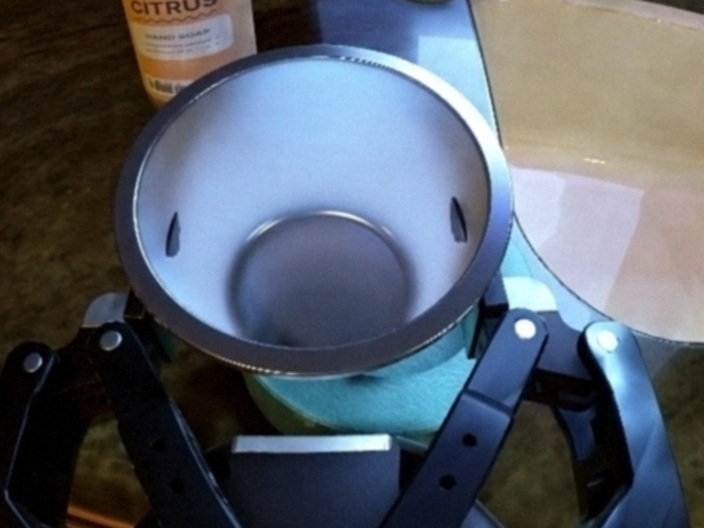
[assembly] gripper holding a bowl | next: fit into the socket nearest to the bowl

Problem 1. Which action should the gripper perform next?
Tilt the bowl's rear end 10° away from the viewer, pivoting on its leading end. Shift the bowl 20.4 mm to the right and 7.4 mm away from the viewer. Then push it straight in.
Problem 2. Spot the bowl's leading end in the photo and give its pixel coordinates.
(320, 287)
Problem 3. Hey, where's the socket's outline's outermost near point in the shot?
(382, 376)
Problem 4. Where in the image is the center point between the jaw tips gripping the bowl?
(316, 205)
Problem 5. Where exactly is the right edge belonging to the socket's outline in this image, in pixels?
(484, 288)
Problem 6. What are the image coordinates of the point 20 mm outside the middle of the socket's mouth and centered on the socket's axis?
(390, 245)
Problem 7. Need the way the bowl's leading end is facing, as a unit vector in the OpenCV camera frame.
[0.11, 0.54, 0.83]
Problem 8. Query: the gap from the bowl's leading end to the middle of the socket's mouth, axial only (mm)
6.6
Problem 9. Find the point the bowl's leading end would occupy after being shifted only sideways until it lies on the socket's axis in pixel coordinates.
(386, 272)
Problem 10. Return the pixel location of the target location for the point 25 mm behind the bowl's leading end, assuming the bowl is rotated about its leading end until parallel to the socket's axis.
(319, 235)
